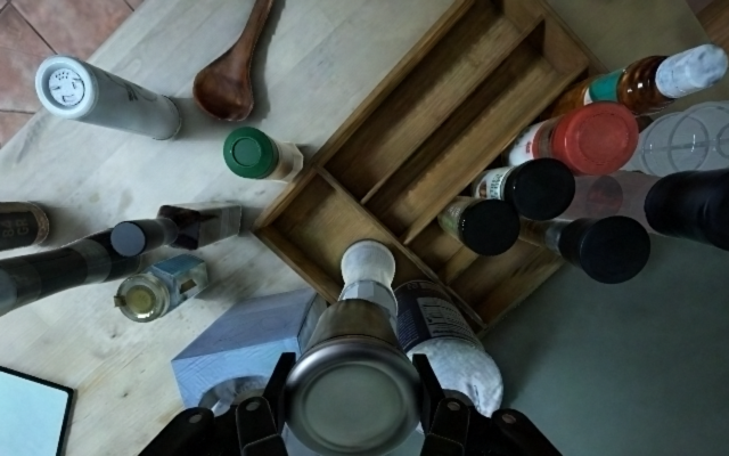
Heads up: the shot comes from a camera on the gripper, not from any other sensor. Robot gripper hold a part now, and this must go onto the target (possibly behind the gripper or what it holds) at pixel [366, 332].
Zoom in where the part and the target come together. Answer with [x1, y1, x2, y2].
[270, 260, 450, 440]
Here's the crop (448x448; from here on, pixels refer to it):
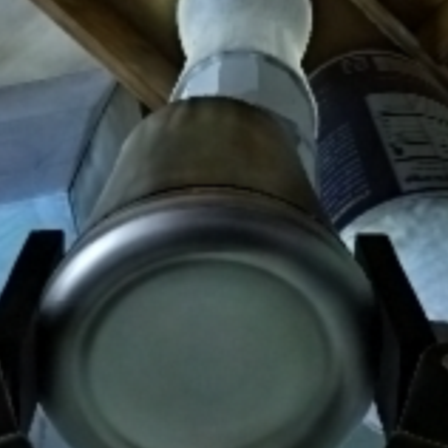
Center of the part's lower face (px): x=209, y=179
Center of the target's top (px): x=241, y=179
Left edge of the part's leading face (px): x=115, y=176
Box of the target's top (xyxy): [161, 103, 320, 253]
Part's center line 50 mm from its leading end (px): x=209, y=324
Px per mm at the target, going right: 3.8
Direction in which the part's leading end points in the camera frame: [-0.03, -0.22, 0.98]
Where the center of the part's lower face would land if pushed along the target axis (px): x=210, y=170
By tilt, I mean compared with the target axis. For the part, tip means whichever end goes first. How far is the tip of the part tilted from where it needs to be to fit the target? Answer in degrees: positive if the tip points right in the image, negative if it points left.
-3°
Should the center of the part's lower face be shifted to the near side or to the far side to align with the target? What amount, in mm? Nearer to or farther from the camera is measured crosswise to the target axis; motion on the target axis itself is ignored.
Far side, 1.8 mm
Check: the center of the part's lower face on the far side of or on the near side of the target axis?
Near side
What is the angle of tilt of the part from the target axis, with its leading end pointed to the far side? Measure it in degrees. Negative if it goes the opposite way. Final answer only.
-4
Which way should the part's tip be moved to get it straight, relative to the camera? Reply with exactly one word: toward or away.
away
